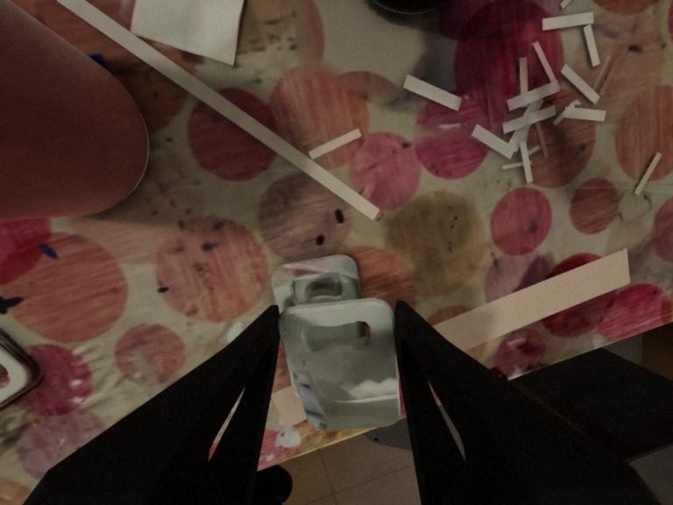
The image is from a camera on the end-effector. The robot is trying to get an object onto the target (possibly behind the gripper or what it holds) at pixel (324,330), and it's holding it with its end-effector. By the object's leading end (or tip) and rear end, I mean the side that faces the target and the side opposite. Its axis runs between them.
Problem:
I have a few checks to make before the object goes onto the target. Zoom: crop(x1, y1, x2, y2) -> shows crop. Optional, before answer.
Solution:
crop(180, 155, 530, 505)
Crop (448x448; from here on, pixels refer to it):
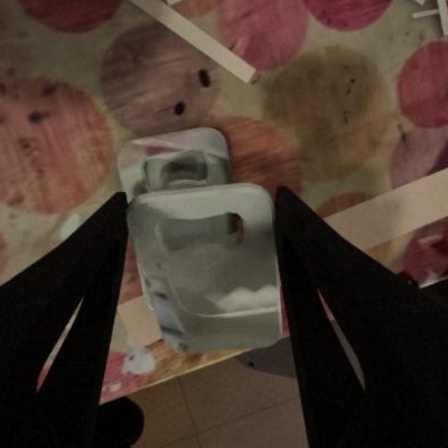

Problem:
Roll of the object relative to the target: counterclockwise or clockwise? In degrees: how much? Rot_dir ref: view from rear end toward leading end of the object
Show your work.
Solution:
Across its leading end, its midline runs from [147, 280] to [277, 269]
Matched to the target, that would run from [147, 279] to [277, 270]
So it's rolled about 1° counterclockwise
Answer: 1 degree counterclockwise

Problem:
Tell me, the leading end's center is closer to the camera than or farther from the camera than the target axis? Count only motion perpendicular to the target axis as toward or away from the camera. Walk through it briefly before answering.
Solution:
Leading end at [211, 275], target at [185, 224]
Gap along the axis ≈ 31.2 mm
Pushed straight on, it lands at [199, 235]
Its miss has a component of 14.2 px farther from the camera
Scale that way ≈ 2.02 px/mm
Offset = 14.2 / 2.02 = 7.0 mm
Answer: farther

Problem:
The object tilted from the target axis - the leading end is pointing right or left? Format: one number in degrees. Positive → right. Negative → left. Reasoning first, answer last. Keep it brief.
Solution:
Leading end at [211, 275]
10 mm back along its center line: [211, 299]
If it were straight, that would be at [216, 291]
The difference has a component of 6.6 px left
At about 2.89 px/mm, that's 6.6 / 2.89 = 2.3 mm
Its rear end leans asin(2.3 / 10) = 13° that way, so its leading end points right
Answer: 13

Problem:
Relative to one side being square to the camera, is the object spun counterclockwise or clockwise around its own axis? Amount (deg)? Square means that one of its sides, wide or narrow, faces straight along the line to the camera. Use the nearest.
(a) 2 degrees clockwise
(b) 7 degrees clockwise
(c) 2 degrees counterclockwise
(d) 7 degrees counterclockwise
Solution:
d

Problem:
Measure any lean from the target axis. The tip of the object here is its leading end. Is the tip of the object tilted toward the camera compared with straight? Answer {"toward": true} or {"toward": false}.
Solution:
{"toward": true}

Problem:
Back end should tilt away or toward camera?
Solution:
toward
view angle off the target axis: 26 degrees
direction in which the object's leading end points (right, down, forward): [0.02, -0.47, 0.88]
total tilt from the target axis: 20 degrees
